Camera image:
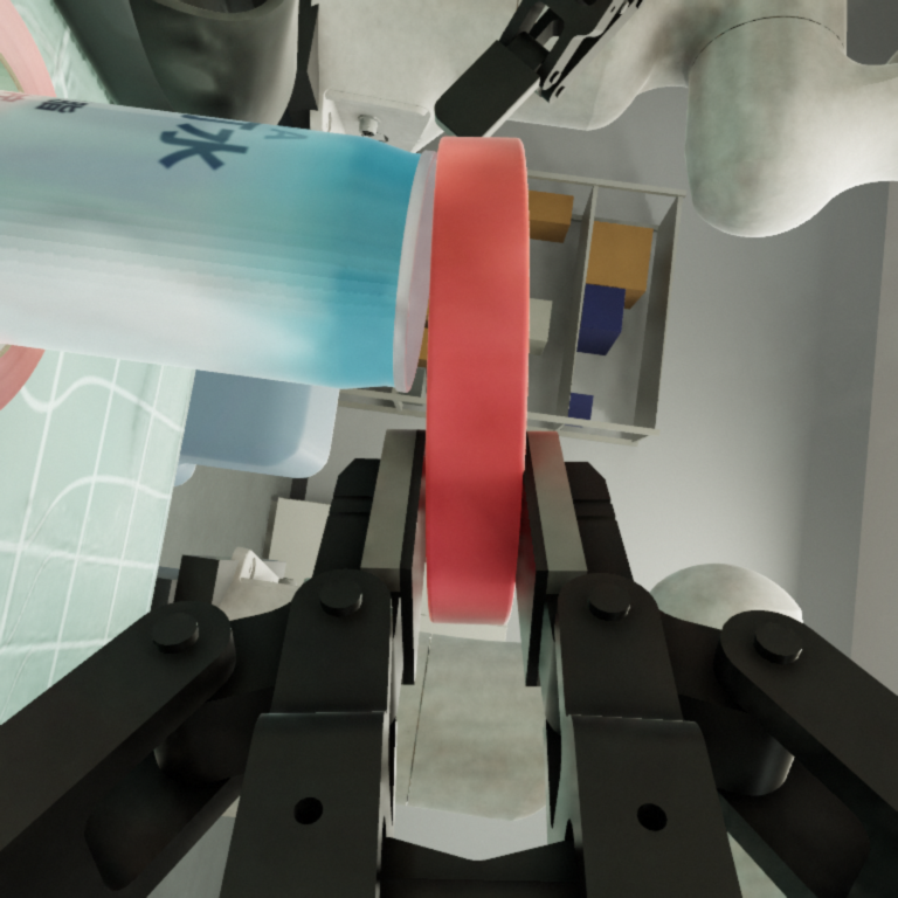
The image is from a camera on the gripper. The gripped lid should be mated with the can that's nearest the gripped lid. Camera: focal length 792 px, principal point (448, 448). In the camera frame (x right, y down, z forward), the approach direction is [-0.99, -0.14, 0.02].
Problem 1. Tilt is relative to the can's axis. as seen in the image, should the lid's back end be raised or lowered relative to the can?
it should be lowered.
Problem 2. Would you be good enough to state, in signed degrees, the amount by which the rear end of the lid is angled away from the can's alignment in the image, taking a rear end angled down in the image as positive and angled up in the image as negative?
-6°
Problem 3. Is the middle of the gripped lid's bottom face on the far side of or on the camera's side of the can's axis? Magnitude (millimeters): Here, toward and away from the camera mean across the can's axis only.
Can't tell exactly from this view: probably between 10 mm to the camera's side and 0 mm. A closer look or another angle would help.
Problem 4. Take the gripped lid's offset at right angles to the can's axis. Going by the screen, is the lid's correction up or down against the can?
The correction is up on the screen.
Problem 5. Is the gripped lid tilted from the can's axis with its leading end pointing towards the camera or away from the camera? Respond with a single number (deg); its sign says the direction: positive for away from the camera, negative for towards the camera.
-1
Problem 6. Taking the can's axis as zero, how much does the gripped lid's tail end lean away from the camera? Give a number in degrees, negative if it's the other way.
1
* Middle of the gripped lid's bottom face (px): (437, 385)
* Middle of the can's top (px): (423, 276)
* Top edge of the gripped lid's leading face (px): (442, 143)
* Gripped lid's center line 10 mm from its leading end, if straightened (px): (485, 392)
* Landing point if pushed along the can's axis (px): (408, 381)
